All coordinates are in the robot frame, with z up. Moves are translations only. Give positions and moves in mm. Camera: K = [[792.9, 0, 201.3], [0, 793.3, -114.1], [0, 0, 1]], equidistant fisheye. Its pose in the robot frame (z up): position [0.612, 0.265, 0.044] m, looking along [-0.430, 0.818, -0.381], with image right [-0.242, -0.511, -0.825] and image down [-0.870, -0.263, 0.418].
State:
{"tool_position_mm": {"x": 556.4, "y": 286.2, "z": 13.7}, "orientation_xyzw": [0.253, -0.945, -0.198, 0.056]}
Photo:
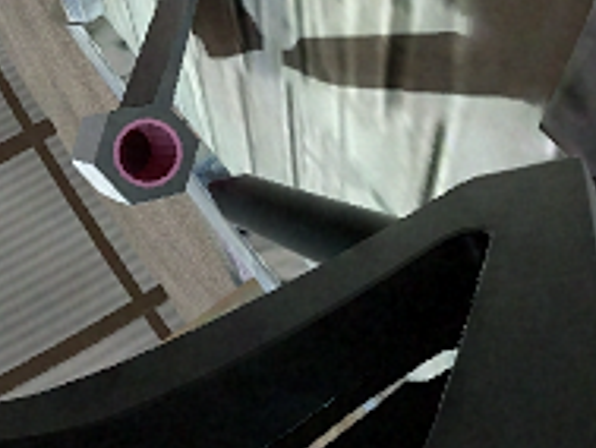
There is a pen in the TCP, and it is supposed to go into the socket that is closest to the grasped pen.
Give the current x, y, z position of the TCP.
{"x": 556.4, "y": 286.2, "z": 13.7}
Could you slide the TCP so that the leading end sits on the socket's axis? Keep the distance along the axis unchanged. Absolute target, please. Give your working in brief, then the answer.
Now at {"x": 556.4, "y": 286.2, "z": 13.7}
Move by {"x": 7.6, "y": 5.6, "z": 5.4}
x: 556.4 + 7.6 = 564.0
y: 286.2 + 5.6 = 291.8
z: 13.7 + 5.4 = 19.1
=> {"x": 564.0, "y": 291.8, "z": 19.1}
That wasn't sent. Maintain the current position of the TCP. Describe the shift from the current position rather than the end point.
{"x": 0.0, "y": 0.0, "z": 0.0}
